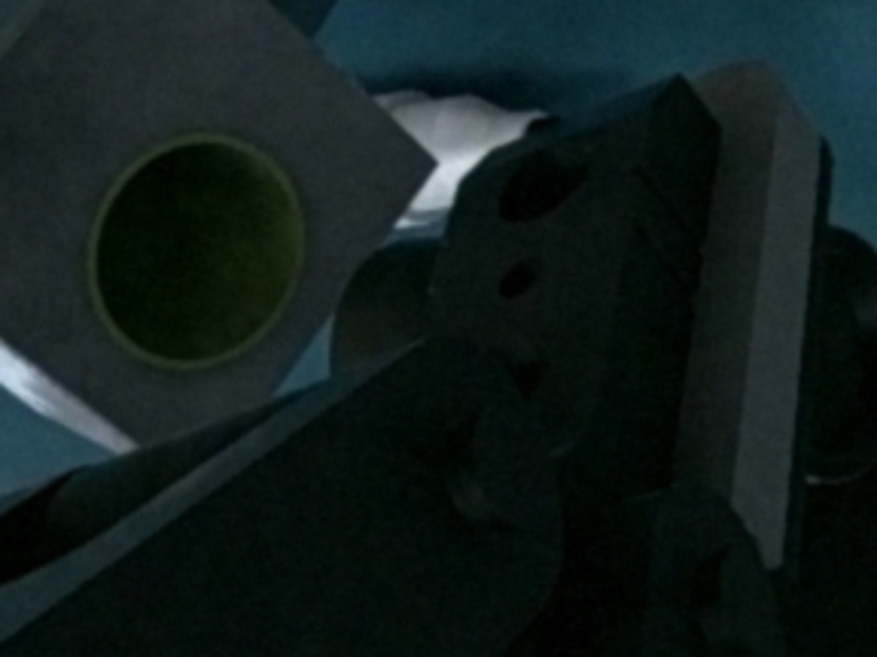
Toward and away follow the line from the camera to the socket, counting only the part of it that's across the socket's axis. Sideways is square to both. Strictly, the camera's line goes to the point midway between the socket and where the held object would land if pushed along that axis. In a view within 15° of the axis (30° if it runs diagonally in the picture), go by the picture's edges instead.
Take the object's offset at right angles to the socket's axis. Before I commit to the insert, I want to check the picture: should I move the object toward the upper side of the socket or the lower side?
Move it toward the upper side in the picture.
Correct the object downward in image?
No
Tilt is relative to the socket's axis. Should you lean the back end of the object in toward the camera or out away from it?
toward
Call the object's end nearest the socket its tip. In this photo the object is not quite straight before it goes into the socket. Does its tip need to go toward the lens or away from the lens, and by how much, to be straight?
Away from the lens, 6°
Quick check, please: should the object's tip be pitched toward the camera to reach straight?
No
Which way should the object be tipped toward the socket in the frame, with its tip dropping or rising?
rising
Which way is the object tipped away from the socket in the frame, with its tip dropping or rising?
dropping
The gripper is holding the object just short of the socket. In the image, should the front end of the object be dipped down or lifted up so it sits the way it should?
up
